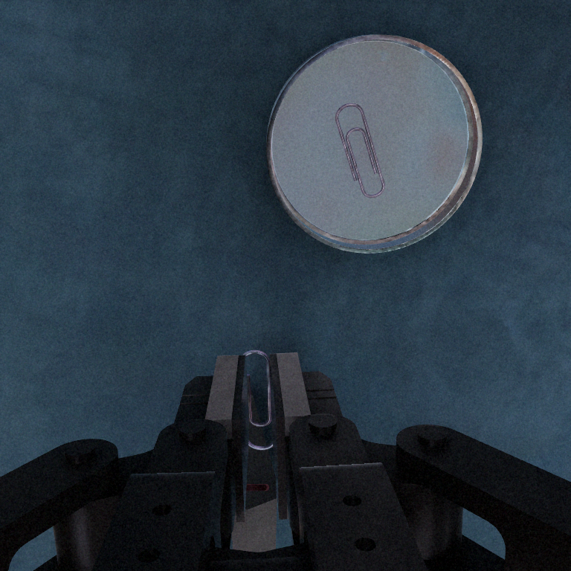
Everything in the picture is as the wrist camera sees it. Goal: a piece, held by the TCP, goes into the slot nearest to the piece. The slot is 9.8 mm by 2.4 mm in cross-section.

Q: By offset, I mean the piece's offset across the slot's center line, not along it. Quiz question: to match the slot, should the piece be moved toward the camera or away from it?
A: Toward it

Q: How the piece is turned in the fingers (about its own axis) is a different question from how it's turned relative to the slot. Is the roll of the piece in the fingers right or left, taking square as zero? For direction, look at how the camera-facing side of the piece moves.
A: Left

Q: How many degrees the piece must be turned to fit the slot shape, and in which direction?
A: 7° counterclockwise

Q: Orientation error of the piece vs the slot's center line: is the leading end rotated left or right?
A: Right

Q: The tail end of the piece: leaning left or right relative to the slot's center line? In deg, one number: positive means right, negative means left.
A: -3
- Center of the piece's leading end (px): [261, 449]
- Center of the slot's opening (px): [247, 487]
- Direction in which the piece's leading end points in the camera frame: [0.02, 0.93, 0.37]
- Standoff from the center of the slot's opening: 11.1 mm
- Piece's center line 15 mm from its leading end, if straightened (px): [262, 399]
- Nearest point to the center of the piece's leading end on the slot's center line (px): [248, 451]
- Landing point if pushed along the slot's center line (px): [260, 485]
